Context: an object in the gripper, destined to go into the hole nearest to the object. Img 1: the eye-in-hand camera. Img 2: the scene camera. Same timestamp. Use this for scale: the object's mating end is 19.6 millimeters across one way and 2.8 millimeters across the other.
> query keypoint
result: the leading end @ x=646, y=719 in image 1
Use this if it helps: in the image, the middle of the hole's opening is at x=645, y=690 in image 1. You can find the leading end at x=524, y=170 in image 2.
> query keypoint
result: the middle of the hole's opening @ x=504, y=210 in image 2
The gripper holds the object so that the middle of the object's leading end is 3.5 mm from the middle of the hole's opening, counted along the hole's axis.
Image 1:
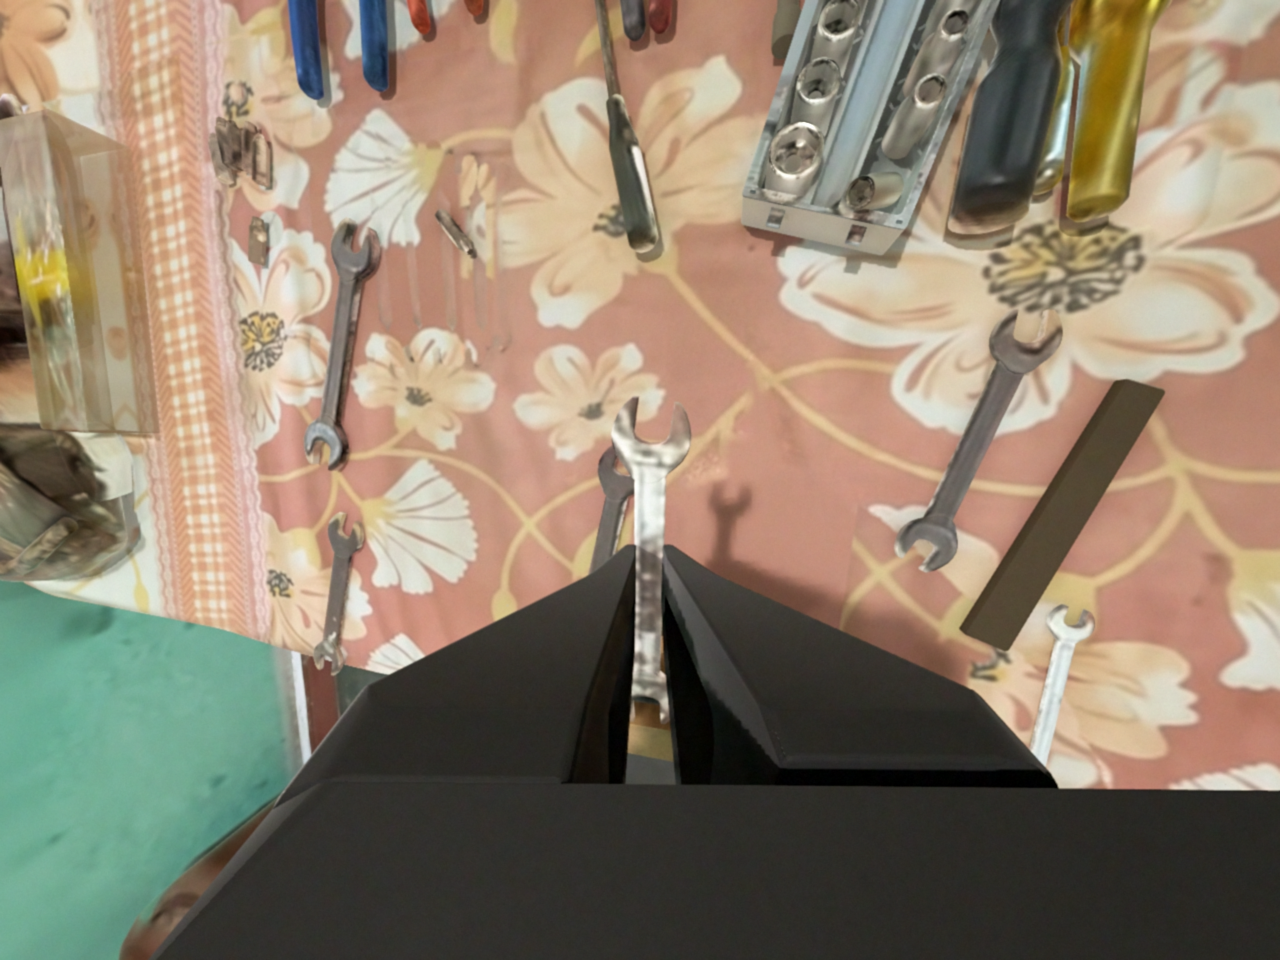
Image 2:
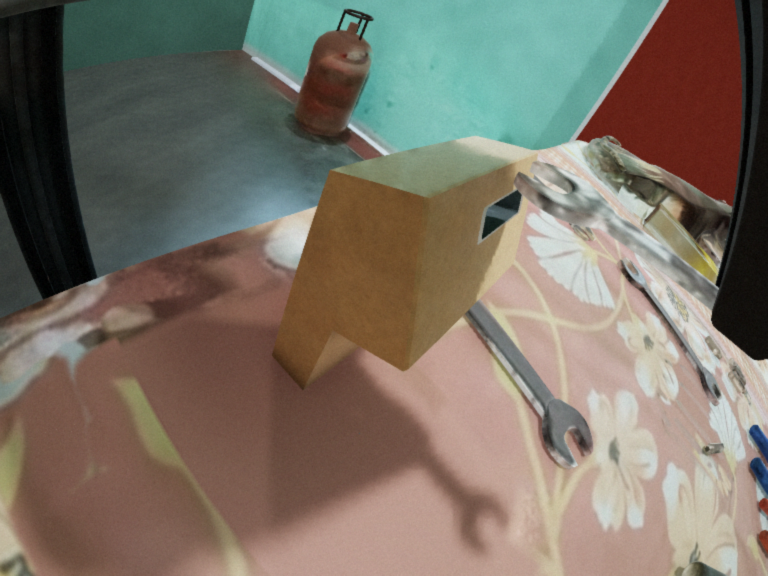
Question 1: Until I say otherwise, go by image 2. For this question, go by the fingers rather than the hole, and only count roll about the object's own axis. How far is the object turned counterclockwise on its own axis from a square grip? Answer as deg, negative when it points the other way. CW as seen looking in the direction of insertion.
-6.1

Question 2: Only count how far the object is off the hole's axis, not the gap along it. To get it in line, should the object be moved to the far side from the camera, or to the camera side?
To the far side from the camera, 6.2 mm.

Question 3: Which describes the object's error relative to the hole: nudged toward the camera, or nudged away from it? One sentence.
It's nudged toward the camera.

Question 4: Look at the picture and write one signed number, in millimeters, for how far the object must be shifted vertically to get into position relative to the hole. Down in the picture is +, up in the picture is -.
+9.9 mm

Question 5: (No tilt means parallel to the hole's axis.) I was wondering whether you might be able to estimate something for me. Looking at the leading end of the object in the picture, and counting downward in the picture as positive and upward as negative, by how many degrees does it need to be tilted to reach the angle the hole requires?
+12.0°

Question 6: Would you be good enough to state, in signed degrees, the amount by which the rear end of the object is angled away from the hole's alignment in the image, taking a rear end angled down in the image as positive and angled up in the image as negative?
+12.0°

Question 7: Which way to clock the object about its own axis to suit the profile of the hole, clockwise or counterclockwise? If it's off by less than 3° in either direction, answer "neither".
Clockwise
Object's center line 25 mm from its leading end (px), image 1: x=648, y=658
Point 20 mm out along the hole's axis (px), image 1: x=639, y=654
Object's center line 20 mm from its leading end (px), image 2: x=605, y=219
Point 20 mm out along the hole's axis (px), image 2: x=585, y=239
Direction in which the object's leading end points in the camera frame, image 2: [-0.72, -0.56, 0.41]
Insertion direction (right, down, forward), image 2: [-0.79, -0.38, 0.49]
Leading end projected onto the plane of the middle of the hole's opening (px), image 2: x=508, y=165
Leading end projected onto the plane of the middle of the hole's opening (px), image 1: x=647, y=725
